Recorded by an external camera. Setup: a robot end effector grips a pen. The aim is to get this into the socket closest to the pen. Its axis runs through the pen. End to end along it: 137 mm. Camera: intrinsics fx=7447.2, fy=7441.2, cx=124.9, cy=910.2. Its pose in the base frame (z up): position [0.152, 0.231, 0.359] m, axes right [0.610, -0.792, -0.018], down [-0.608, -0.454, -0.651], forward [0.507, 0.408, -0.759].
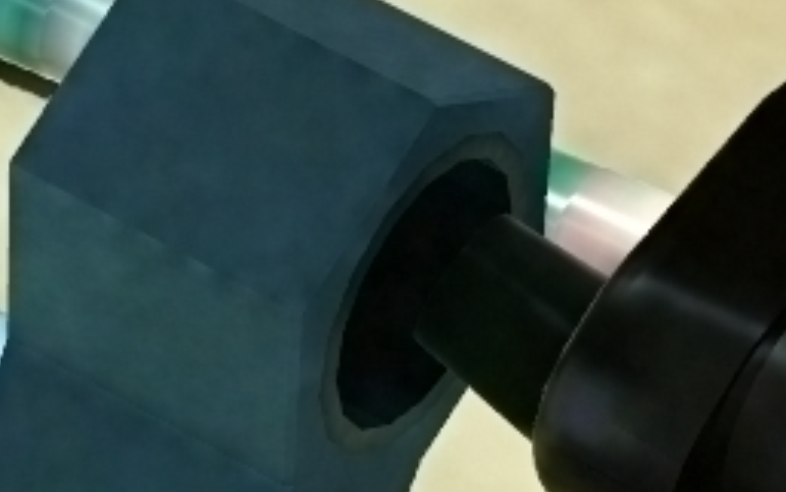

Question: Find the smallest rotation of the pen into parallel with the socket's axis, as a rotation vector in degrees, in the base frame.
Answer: [-14, 0, 0]
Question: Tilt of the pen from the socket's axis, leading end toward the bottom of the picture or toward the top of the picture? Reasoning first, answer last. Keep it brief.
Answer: Leading end at [458, 275]
10 mm back along its center line: [595, 377]
If it were straight, that would be at [601, 349]
The difference has a component of 27.5 px toward the bottom of the picture
At about 17.66 px/mm, that's 27.5 / 17.66 = 1.6 mm
Its rear end leans asin(1.6 / 10) = 9° that way, so its leading end points toward the top of the picture
=> up
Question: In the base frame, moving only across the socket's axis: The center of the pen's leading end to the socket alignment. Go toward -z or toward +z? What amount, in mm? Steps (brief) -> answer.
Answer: Move toward the bottom of the picture ≈ 1.8 mm, along [-0.77, 0.00, -0.64]
Move away from the viewer ≈ 1.0 mm, along [0.64, 0.00, -0.77]
z: 1.8 × -0.64 + 1.0 × -0.77 = -1.9 mm
=> -z, 1.9 mm
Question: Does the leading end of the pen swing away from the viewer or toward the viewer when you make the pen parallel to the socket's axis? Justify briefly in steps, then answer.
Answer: If it were straight, the pen would be seen about 66° from end-on
It's seen about 76° from end-on
Its rear end leans 76 - 66 = 10° away from the viewer, so its leading end points toward the viewer
=> away
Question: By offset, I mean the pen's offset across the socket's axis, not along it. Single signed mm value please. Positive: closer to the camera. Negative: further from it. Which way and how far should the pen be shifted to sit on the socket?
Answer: -1.0
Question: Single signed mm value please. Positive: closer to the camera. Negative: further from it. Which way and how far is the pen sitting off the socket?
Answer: 1.0
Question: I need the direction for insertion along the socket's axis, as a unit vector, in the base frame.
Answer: [0.00, 1.00, 0.00]
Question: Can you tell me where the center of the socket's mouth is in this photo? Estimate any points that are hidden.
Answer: [424, 294]
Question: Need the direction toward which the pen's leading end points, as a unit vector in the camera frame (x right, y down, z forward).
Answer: [-0.77, -0.60, 0.22]
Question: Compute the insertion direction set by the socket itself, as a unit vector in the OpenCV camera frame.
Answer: [-0.79, -0.45, 0.41]
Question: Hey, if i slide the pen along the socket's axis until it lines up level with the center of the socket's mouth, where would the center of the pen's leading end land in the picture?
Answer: [433, 262]
